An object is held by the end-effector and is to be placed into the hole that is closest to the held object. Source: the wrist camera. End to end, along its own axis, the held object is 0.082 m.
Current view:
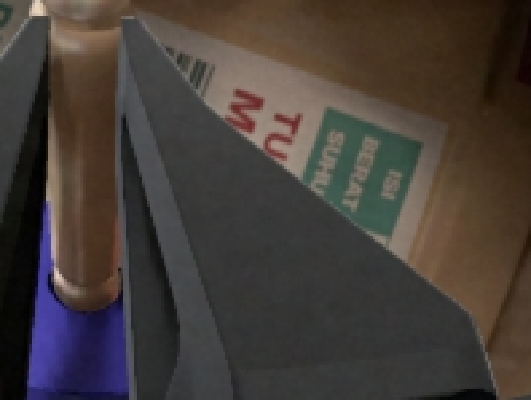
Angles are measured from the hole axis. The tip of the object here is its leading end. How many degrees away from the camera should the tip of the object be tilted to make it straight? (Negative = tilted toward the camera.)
-6°
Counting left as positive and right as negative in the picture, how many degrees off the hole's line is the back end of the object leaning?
6°
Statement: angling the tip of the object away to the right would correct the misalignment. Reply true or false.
false
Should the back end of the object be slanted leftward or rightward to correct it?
It should be slanted rightward.
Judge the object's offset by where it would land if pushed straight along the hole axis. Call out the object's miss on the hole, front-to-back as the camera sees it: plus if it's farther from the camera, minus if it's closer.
-2.7 mm
